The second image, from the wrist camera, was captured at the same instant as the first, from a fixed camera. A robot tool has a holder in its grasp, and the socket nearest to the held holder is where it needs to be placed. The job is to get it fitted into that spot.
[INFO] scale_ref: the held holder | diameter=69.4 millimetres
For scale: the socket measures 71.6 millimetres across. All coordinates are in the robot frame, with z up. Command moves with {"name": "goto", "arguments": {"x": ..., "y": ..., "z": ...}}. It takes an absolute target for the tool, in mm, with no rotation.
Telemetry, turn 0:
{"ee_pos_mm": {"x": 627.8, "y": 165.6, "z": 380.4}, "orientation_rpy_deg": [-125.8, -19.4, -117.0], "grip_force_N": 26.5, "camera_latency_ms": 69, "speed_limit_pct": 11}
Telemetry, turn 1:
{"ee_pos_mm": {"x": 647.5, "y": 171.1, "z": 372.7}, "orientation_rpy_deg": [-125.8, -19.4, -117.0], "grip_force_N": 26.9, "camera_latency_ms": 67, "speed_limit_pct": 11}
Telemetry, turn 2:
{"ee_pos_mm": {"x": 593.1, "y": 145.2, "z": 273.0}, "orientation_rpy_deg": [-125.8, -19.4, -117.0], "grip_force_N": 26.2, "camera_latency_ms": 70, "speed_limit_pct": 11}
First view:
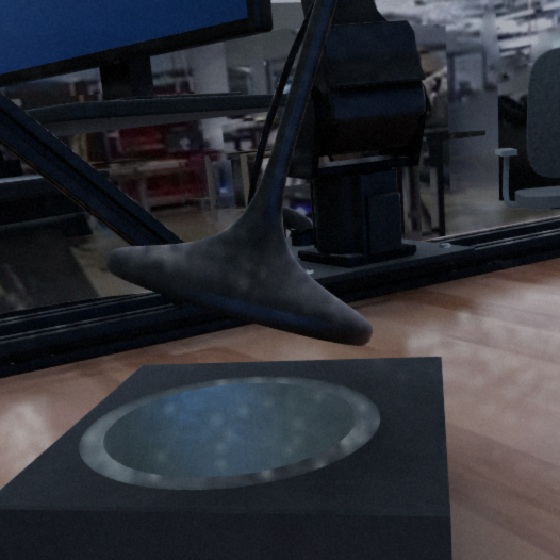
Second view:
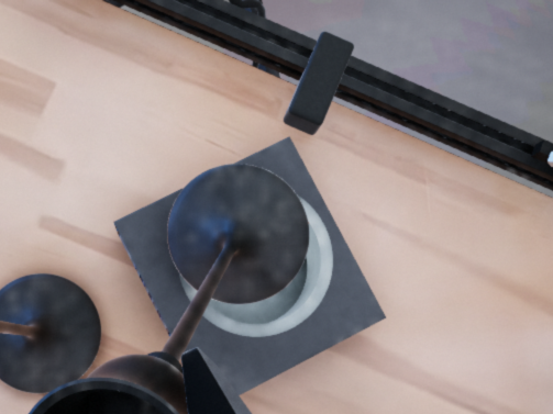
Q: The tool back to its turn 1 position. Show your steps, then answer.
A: Now at {"x": 593.1, "y": 145.2, "z": 273.0}
Move by {"x": 54.4, "y": 25.9, "z": 99.7}
x: 593.1 + 54.4 = 647.5
y: 145.2 + 25.9 = 171.1
z: 273.0 + 99.7 = 372.7
=> {"name": "goto", "arguments": {"x": 647.5, "y": 171.1, "z": 372.7}}

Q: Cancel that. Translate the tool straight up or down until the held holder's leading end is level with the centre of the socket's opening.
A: {"name": "goto", "arguments": {"x": 593.1, "y": 145.2, "z": 236.1}}

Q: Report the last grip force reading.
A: 26.2 N
